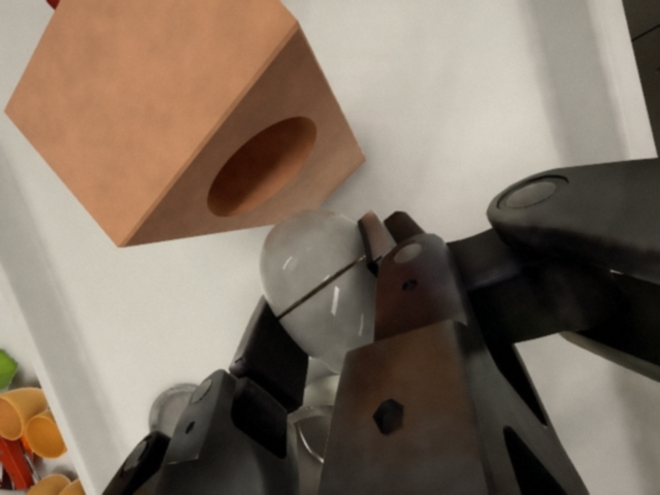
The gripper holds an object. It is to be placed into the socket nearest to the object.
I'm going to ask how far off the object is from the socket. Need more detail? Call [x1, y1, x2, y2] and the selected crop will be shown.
[120, 110, 450, 440]
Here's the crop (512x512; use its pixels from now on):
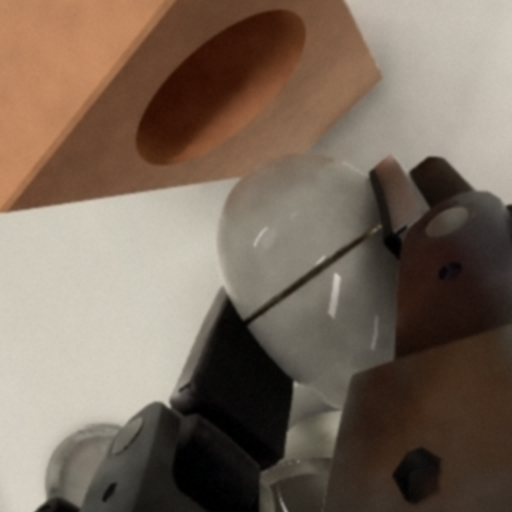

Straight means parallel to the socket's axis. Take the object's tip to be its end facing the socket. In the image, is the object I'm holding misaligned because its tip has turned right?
Yes

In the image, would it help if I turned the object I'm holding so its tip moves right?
No
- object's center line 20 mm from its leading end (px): [308, 244]

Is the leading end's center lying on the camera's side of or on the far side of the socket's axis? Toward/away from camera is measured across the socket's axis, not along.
far side

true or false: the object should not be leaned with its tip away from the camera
true

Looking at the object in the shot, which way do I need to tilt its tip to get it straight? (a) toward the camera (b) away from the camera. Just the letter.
a
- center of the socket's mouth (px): [228, 96]

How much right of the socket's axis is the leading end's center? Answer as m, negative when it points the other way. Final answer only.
-0.0060

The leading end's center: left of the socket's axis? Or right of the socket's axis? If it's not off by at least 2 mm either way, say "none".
left
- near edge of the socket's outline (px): [195, 50]
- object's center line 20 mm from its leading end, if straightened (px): [314, 239]
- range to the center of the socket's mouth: 8.6 cm
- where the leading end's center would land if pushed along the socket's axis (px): [218, 129]
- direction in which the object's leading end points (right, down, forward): [-0.59, -0.80, 0.10]
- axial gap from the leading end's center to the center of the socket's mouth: 0.0123 m
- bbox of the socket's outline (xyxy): [136, 10, 305, 165]
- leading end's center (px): [254, 170]
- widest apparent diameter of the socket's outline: 212 px
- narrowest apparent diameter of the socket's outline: 89 px
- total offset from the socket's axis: 0.0119 m
